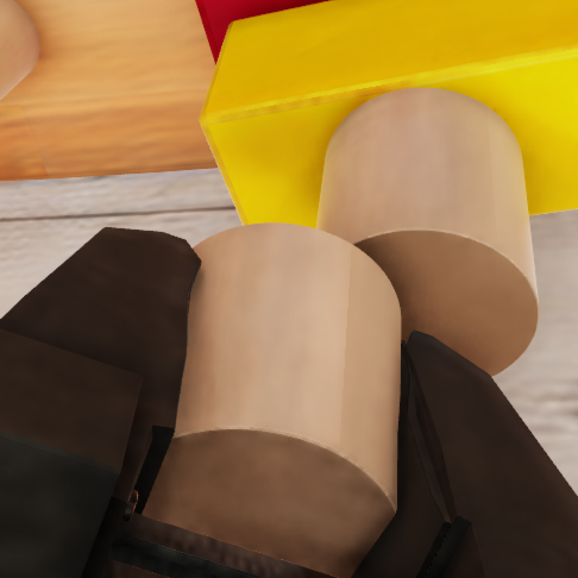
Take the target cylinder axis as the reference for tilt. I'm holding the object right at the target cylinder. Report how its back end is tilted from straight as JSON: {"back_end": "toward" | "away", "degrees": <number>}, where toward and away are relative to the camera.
{"back_end": "toward", "degrees": 3}

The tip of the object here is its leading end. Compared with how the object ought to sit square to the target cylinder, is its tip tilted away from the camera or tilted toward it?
Away from the camera

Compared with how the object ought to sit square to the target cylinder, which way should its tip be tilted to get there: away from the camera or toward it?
Toward it

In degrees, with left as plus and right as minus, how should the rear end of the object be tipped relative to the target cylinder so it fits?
+2°

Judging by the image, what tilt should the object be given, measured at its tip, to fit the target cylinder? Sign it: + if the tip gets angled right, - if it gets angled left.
2°

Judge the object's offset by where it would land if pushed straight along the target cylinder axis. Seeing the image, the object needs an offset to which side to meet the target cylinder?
The right

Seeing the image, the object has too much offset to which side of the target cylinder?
The left

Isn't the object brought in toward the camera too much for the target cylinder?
Yes

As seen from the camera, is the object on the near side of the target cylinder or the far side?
near
